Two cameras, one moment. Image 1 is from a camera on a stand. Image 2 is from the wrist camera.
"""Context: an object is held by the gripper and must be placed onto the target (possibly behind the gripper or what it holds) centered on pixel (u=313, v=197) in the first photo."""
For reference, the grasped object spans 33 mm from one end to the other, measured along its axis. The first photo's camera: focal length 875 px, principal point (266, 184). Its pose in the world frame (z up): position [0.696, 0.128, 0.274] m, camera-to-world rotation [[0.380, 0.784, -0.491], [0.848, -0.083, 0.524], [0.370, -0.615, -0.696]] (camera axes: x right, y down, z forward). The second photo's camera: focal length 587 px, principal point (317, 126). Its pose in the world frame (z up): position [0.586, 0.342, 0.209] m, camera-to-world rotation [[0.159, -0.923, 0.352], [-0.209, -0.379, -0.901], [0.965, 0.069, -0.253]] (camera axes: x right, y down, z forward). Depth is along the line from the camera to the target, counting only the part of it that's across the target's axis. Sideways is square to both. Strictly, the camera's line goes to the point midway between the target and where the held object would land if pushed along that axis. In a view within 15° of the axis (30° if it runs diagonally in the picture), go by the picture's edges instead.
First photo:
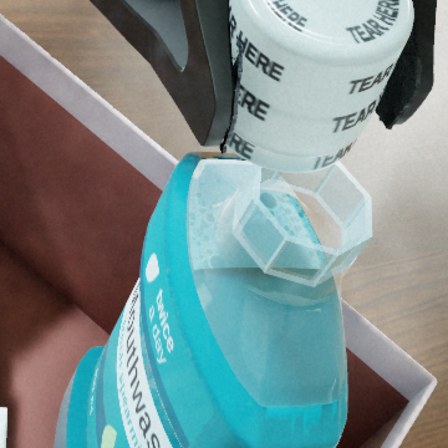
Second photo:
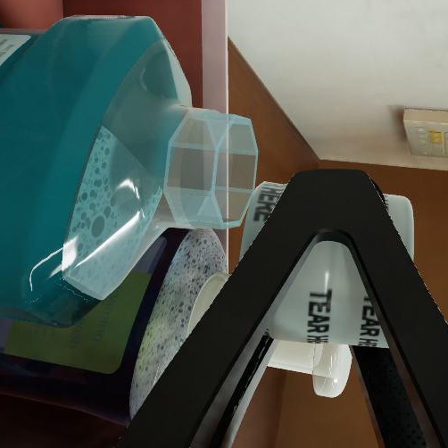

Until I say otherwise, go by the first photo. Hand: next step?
Swing the object's rear end 4.8 degrees right and 10.1 degrees away from the camera, pivoting on its leading end. Move the object 14.4 mm right and 9.8 mm toward the camera. Then slide it straight on.
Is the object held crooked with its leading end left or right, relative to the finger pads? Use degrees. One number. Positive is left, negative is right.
-0.5
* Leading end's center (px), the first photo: (281, 109)
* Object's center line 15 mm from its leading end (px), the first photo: (301, 58)
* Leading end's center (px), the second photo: (251, 255)
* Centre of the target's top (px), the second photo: (237, 172)
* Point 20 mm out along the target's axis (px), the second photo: (324, 180)
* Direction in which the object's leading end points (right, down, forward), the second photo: [-0.99, -0.09, 0.06]
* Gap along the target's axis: 6.3 mm
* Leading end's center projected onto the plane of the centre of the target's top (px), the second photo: (224, 251)
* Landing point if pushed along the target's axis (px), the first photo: (269, 130)
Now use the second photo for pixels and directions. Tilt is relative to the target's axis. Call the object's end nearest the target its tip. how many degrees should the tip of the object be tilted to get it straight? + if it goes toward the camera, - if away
-11.2°
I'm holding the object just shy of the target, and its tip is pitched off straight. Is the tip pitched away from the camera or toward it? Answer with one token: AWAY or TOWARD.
TOWARD
